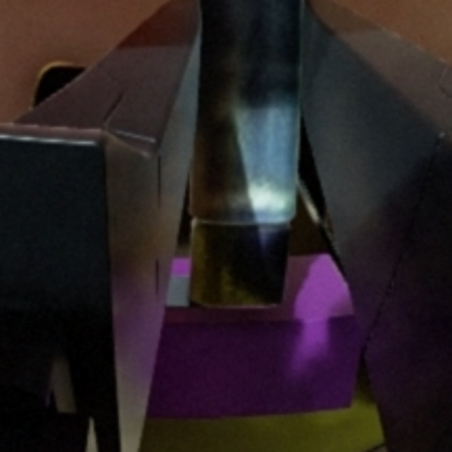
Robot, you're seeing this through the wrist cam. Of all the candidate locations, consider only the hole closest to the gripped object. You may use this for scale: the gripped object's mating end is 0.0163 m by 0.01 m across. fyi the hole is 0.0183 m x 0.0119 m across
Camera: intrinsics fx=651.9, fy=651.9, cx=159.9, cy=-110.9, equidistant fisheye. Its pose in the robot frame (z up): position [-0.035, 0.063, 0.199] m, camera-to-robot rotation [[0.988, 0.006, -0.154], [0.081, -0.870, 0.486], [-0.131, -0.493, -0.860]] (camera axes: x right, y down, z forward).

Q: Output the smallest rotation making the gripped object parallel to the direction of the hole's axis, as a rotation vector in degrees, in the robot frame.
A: [3, 0, 0]
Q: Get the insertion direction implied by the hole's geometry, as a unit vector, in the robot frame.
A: [0.00, -0.92, -0.38]
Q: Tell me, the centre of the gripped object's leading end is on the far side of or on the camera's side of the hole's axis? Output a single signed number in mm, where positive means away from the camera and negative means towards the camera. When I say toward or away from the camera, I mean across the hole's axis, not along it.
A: -10
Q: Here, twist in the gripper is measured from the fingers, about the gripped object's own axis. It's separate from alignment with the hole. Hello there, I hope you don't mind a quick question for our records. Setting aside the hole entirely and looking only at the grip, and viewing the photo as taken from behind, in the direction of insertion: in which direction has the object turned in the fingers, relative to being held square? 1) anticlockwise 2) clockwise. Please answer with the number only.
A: 2
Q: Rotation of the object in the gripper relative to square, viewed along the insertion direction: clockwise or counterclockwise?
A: Clockwise
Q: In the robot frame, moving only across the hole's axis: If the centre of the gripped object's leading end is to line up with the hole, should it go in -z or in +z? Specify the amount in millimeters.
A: 9 mm -z
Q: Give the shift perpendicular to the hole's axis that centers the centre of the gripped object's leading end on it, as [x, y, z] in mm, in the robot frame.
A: [-7.5, 3.7, -8.9]
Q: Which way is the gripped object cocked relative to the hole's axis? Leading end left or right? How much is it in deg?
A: 0°
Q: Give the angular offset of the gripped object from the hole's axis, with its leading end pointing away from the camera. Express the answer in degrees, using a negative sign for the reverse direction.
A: -3
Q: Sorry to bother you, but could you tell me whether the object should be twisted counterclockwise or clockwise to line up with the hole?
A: Counterclockwise
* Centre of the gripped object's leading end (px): (236, 298)
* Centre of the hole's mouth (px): (198, 290)
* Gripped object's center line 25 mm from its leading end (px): (244, 166)
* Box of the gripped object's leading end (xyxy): [188, 285, 284, 311]
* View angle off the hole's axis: 62°
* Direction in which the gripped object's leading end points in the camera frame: [-0.03, 0.99, -0.16]
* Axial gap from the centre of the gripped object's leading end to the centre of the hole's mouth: 4 mm
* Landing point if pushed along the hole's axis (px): (235, 317)
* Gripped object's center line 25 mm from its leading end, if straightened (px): (244, 167)
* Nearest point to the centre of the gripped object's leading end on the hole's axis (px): (198, 272)
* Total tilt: 3°
